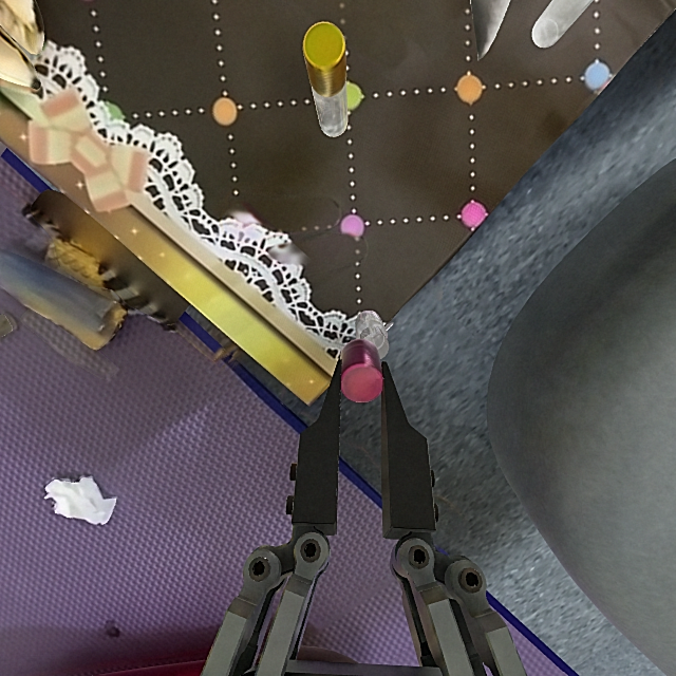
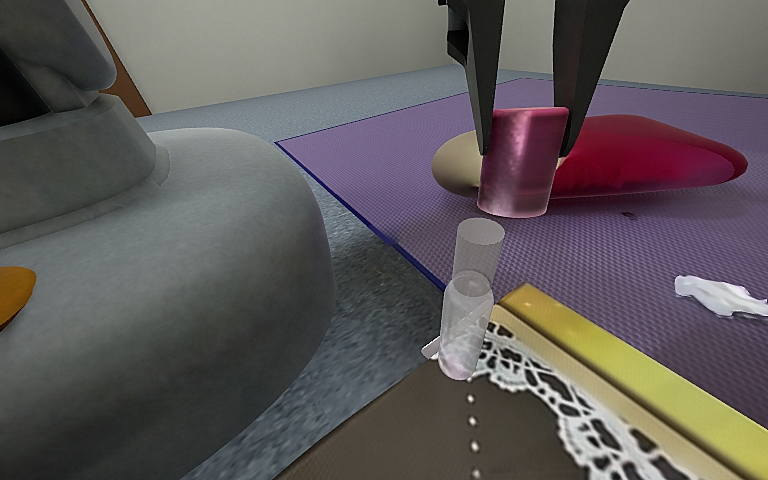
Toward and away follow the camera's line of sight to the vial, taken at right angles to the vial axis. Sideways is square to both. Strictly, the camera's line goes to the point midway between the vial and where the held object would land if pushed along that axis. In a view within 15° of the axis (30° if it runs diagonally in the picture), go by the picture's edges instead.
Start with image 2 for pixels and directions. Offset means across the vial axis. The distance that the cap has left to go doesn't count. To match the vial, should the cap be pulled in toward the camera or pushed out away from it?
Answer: Pulled in

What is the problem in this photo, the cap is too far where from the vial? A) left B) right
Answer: B

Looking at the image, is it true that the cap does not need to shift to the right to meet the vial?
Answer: Yes

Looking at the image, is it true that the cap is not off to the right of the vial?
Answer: No

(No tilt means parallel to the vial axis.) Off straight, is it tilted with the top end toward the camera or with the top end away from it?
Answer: Top away

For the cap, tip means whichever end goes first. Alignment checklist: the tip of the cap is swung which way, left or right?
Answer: right

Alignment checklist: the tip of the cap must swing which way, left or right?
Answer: left
